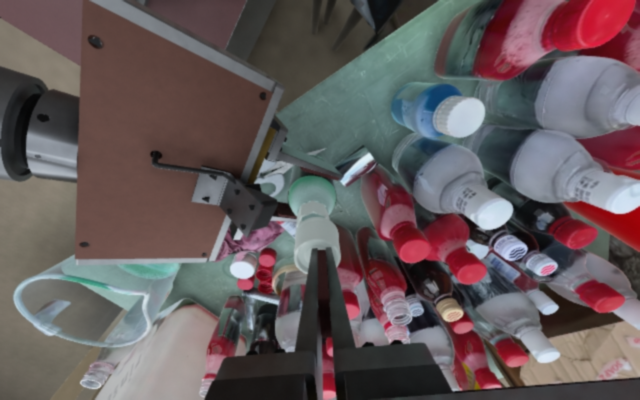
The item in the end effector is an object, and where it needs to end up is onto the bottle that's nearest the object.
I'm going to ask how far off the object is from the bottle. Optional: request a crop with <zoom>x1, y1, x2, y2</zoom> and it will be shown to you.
<zoom>260, 180, 360, 280</zoom>
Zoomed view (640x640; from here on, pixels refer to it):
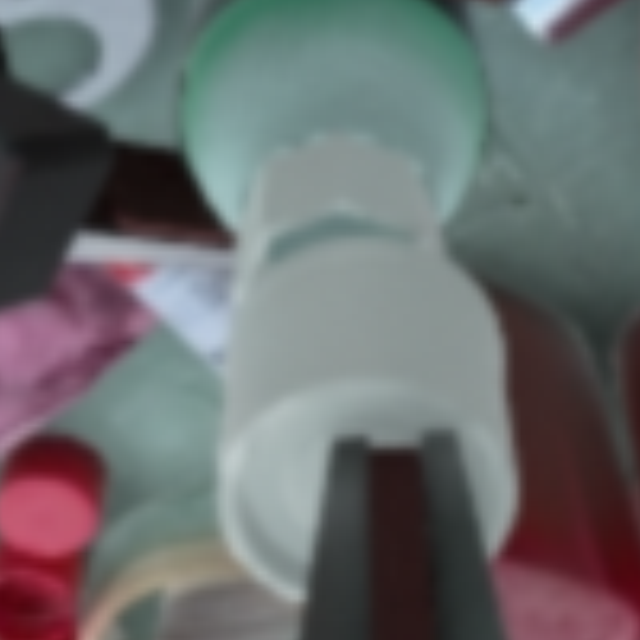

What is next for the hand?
Swing the object's back end 3° away from the camera, pivoting on its leading end. Move the object 0.2 cm left and 0.2 cm towards the camera. Then guide it straight on.
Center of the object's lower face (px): (364, 350)
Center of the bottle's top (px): (341, 294)
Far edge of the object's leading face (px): (368, 460)
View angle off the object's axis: 34°
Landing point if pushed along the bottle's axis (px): (361, 304)
